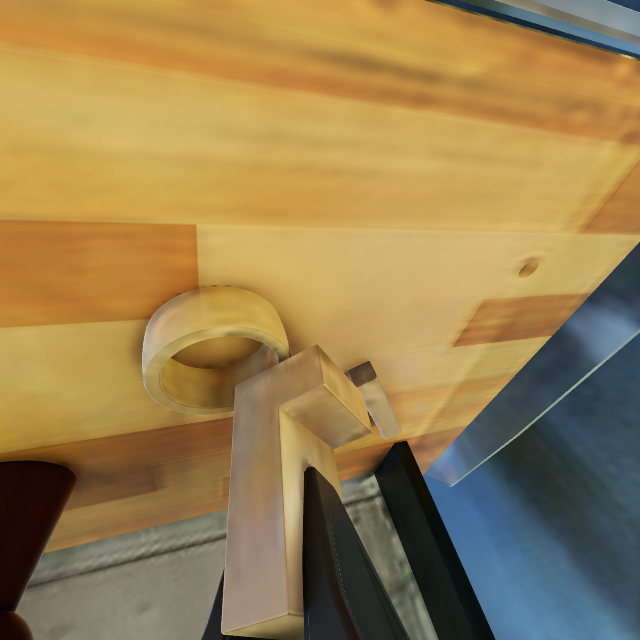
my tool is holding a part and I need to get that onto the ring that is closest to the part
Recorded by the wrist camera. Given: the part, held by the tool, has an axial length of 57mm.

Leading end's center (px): (301, 389)
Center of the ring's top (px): (222, 376)
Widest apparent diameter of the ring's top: 150 px
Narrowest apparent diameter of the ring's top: 87 px
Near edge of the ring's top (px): (204, 328)
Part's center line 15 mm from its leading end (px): (306, 431)
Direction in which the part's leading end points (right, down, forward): [-0.13, -0.66, 0.74]
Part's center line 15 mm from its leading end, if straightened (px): (315, 432)
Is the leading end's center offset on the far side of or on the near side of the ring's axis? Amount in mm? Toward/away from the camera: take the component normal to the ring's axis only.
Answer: 11.7 mm to the far side
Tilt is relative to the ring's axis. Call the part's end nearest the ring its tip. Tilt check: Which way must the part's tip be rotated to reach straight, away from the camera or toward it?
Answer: The tip must be rotated 6° toward the camera.
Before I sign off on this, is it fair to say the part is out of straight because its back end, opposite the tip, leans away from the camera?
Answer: No
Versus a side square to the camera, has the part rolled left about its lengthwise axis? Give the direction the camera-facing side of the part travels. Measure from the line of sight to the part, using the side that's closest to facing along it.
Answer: Yes
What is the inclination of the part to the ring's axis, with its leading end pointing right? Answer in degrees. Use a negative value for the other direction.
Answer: 9
